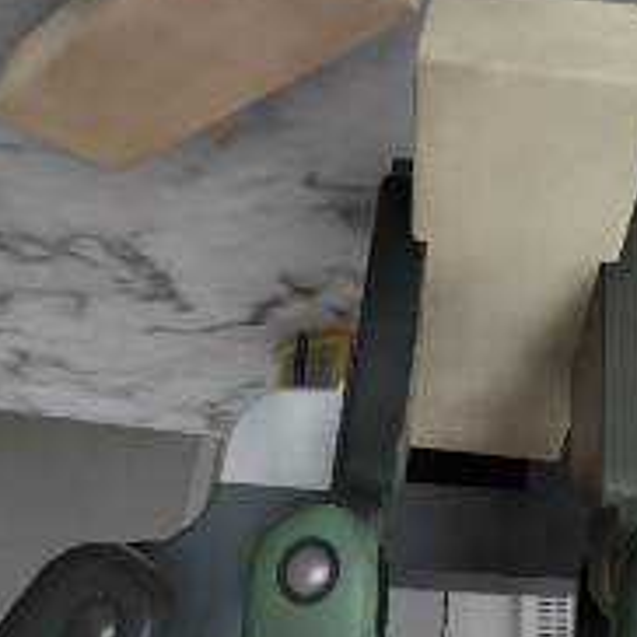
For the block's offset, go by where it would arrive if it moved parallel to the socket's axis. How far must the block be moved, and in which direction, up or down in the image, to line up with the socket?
2 mm down
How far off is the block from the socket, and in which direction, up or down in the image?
2 mm up
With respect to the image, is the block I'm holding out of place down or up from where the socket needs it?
up
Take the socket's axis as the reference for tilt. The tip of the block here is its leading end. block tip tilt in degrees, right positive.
-1.9
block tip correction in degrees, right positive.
1.9
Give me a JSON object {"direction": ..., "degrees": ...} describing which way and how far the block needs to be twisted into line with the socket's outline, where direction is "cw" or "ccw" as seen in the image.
{"direction": "ccw", "degrees": 2.3}
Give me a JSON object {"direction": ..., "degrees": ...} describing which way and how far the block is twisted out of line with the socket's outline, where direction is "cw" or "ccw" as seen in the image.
{"direction": "cw", "degrees": 2.3}
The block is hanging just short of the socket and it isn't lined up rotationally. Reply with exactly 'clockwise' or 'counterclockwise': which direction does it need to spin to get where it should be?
counterclockwise
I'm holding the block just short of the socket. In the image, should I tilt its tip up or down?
Up
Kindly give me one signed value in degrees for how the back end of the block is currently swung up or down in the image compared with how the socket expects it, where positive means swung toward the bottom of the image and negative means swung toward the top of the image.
-15.5°
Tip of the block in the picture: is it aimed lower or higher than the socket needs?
lower
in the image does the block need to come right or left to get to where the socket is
left
